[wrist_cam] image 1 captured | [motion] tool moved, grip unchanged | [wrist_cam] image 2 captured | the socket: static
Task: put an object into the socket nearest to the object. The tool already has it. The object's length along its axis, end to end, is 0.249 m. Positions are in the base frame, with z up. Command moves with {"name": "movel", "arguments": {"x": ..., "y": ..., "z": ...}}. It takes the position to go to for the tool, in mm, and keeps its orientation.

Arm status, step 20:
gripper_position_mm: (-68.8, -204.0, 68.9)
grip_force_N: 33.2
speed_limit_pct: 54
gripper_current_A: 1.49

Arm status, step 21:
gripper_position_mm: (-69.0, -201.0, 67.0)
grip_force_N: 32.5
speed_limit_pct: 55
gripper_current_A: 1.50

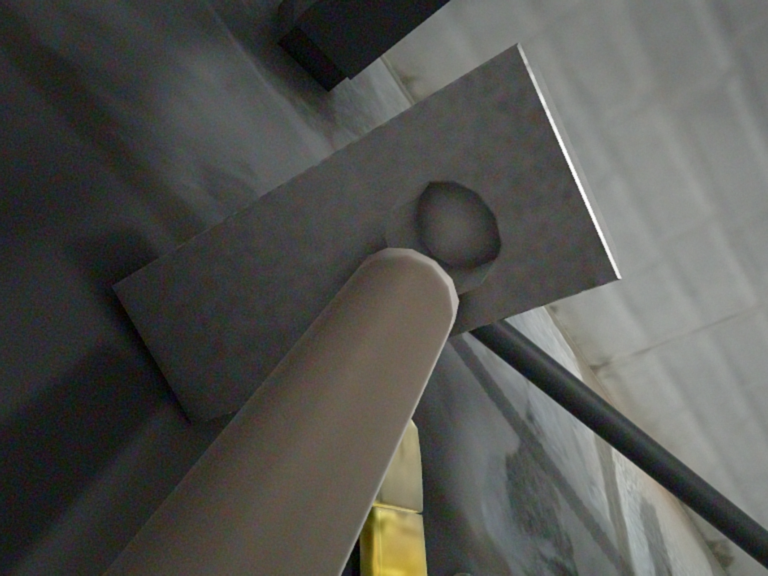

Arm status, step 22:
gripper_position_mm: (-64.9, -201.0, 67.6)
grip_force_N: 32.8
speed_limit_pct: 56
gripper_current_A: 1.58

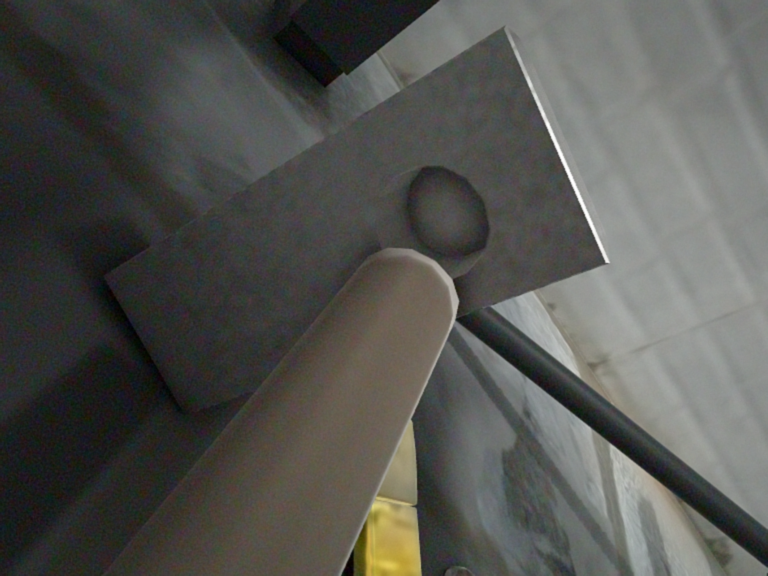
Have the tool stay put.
{"name": "movel", "arguments": {"x": -64.9, "y": -201.0, "z": 67.6}}

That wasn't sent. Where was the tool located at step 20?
(-68.8, -204.0, 68.9)

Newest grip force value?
32.8 N
